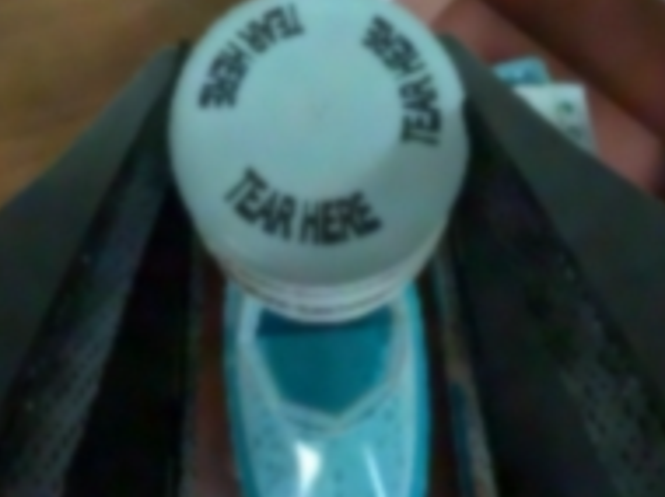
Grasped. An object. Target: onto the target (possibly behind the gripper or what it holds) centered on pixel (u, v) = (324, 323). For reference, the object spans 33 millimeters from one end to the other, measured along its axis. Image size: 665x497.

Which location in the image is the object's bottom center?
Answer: (320, 188)
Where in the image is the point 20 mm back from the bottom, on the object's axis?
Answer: (319, 146)
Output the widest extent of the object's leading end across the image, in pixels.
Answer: 244
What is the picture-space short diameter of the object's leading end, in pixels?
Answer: 227
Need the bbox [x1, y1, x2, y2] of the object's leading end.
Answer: [208, 78, 434, 323]
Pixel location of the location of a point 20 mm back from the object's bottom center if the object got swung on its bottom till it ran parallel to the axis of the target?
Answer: (320, 150)
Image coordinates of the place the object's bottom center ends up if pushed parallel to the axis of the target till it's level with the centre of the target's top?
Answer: (320, 219)
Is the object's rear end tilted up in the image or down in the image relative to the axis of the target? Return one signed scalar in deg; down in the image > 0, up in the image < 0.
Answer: -1.5
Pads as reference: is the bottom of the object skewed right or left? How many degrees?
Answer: 0.5° left
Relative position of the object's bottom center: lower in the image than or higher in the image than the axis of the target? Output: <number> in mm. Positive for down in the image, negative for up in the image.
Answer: -15
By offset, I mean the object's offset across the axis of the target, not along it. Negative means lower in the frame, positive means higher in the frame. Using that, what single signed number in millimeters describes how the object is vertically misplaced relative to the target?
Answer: +15 mm
